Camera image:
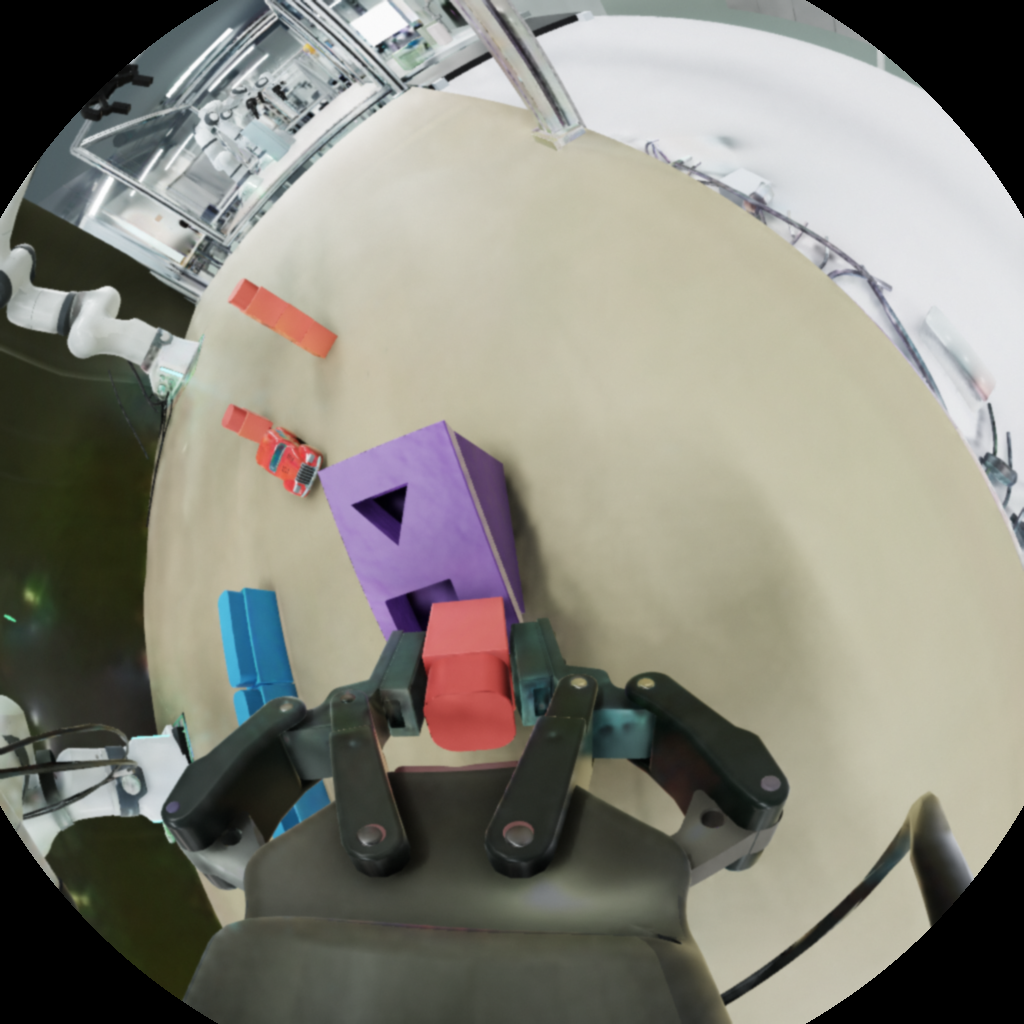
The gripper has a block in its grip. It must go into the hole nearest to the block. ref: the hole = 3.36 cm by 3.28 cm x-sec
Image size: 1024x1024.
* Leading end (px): (471,630)
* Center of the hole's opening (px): (430,622)
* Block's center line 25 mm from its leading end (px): (471,664)
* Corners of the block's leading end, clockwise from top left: (431,603), (502,596), (509,654), (443,660)
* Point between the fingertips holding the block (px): (471,645)
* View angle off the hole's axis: 23°
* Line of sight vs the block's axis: 33°
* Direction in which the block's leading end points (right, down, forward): [-0.08, -0.29, 0.95]
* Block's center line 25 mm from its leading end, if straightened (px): (469,654)

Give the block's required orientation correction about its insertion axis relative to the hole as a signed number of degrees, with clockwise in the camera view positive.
-14°

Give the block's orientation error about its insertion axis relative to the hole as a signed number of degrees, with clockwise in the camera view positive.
14°

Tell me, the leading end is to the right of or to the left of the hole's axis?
Right

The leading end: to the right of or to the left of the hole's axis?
Right

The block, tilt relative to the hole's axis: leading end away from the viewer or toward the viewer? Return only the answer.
Toward

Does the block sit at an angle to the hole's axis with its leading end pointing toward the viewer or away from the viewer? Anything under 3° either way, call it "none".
Toward

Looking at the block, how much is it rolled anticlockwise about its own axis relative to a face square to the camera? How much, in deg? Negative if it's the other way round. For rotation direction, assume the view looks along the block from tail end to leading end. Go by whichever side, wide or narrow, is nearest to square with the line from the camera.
9

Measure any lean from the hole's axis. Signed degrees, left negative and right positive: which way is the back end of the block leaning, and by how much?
+4°
